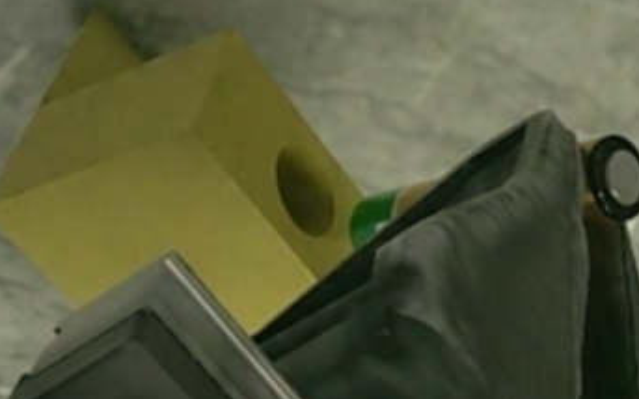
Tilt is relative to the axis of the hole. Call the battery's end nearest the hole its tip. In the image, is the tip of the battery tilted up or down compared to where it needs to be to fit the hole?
up
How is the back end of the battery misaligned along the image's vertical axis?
Tilted down
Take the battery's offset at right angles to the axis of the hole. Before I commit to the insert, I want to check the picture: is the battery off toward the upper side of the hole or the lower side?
It's off toward the lower side in the picture.
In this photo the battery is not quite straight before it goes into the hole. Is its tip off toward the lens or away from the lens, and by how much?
Away from the lens, 18.5°
